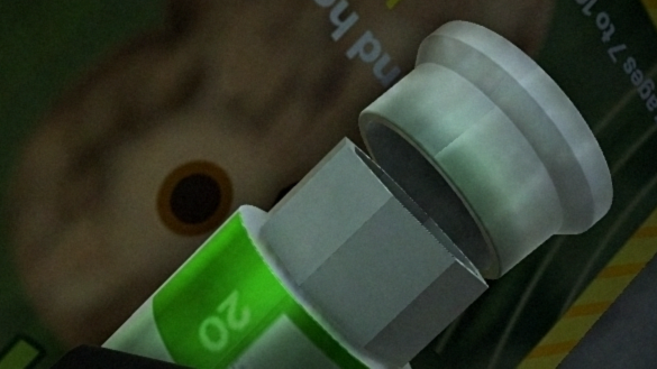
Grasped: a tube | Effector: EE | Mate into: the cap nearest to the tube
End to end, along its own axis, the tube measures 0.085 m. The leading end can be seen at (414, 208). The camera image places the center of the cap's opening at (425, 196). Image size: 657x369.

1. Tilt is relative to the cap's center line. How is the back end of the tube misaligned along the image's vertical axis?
Tilted down
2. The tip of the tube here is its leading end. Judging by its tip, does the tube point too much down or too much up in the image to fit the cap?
up
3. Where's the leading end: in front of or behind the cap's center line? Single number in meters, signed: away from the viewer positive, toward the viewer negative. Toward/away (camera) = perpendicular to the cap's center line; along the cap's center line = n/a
-0.0168
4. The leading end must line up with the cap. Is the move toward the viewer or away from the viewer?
Away
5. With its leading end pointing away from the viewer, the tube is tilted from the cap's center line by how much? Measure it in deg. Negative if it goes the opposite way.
-16
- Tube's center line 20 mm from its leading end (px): (291, 327)
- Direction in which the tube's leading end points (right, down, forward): [0.70, -0.70, -0.11]
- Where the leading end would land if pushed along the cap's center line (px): (455, 175)
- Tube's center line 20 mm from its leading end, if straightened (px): (276, 319)
